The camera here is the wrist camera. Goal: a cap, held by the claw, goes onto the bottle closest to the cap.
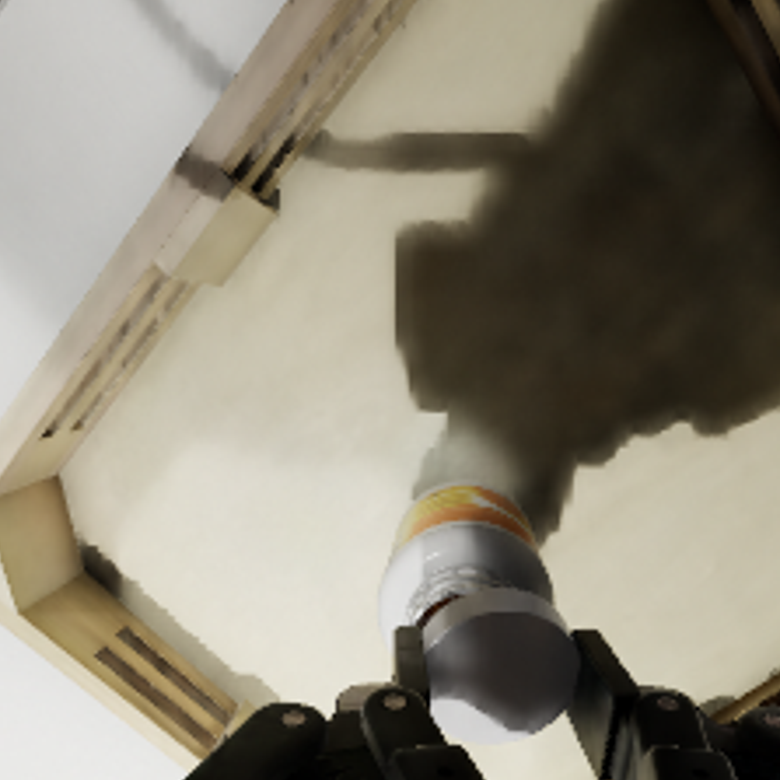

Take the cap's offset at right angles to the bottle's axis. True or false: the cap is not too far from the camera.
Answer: True
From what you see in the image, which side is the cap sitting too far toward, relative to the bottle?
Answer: The right
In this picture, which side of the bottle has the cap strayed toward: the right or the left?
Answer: It has strayed toward the right.
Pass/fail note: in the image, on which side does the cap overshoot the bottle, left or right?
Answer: Right
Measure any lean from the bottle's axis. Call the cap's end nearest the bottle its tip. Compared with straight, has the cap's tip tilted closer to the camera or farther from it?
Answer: Closer to the camera.
